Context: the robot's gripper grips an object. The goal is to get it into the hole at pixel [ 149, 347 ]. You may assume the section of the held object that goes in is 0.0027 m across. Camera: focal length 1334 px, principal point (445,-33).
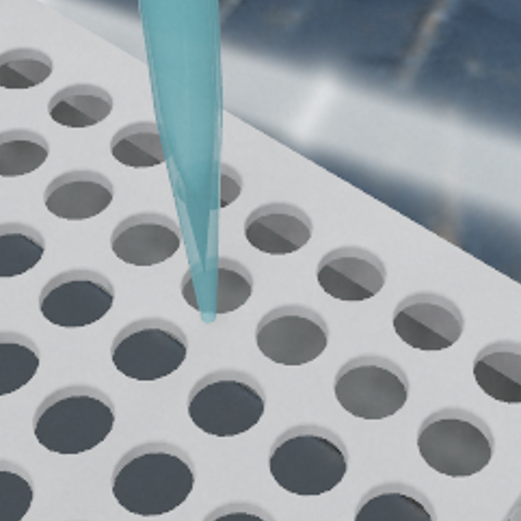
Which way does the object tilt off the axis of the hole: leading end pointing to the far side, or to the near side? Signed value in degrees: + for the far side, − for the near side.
1.3
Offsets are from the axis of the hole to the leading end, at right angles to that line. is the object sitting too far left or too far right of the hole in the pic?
too far right
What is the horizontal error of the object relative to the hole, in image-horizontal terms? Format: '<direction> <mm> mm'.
right 6 mm
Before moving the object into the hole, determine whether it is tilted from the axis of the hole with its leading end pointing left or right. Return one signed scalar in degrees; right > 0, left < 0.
3.5
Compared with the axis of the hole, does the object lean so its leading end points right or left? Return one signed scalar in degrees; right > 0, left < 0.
3.5
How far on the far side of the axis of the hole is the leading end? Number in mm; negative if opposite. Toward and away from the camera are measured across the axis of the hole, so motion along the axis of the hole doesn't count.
2
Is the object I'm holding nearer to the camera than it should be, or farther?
It's farther than it should be.
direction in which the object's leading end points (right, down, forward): [-0.06, 0.77, 0.63]
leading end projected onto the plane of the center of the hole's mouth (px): (208,326)
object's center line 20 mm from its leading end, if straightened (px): (209,186)
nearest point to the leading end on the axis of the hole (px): (149,338)
